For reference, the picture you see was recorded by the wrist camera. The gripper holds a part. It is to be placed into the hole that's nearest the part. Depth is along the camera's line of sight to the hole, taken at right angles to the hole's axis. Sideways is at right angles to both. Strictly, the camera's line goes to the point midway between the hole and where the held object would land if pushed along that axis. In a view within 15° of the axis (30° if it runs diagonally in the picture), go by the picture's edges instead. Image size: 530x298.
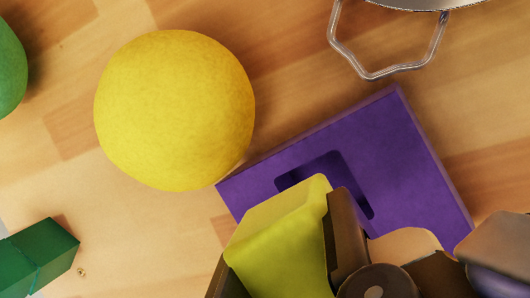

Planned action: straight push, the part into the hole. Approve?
Not yet. Tilt the part's tail end 8.5° left and 9.6° farther from the camera, pivoting on its leading end. Then slide it straight in.
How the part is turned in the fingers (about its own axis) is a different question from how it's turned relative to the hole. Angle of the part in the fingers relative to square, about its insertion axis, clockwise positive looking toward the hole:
+2.2°
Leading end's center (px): [305, 228]
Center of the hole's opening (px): [322, 197]
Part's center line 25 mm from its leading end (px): [299, 270]
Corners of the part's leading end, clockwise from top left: [244, 210], [322, 169], [366, 246], [289, 282]
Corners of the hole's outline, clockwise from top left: [271, 179], [337, 147], [376, 217], [308, 242]
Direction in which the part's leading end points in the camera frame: [0.12, -0.19, 0.97]
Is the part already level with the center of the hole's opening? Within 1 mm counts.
No
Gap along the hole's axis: 25.0 mm
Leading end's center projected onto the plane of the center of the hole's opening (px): [321, 196]
